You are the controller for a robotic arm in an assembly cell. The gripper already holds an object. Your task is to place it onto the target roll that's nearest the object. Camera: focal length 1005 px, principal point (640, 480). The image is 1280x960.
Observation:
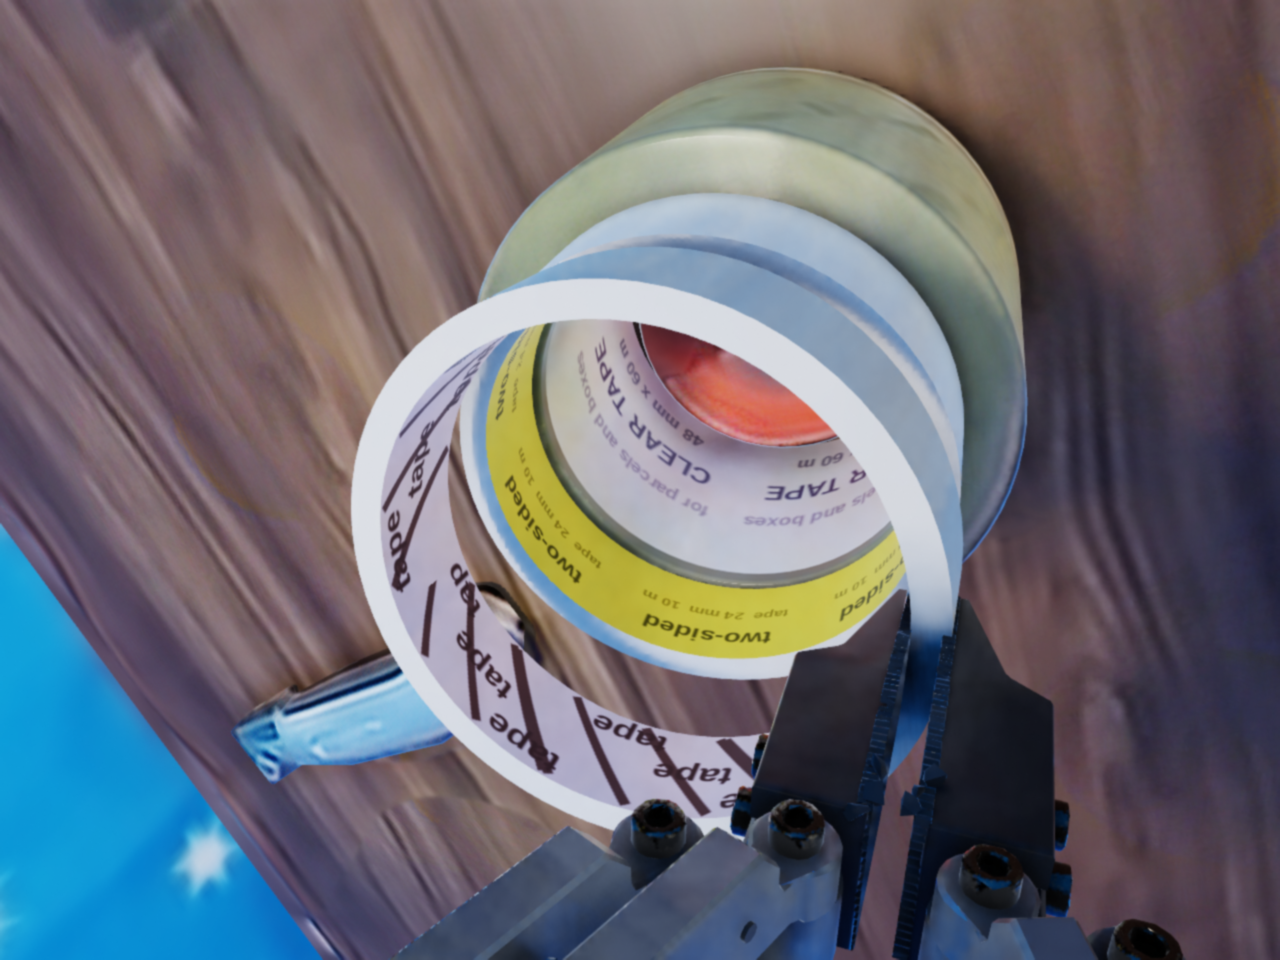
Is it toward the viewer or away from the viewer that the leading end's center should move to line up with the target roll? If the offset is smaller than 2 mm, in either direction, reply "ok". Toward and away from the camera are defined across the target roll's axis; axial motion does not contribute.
ok
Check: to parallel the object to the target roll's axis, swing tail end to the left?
No
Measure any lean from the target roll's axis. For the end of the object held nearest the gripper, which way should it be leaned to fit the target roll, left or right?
right
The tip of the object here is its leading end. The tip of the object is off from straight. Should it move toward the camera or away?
toward
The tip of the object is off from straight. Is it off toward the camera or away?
away
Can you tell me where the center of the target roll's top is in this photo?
(693, 483)
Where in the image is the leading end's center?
(668, 530)
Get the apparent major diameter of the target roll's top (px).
515 px
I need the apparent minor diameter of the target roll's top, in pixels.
428 px
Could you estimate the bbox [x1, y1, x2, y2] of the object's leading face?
[421, 247, 963, 760]
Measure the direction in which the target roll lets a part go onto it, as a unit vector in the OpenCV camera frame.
[0.28, -0.51, 0.81]
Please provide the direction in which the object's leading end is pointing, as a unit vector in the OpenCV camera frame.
[0.34, -0.39, 0.86]
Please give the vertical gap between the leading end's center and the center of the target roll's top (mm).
17.5 mm
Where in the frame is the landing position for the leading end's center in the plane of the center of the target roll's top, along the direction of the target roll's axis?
(693, 478)
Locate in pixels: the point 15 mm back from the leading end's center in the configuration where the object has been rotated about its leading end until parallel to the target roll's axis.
(643, 581)
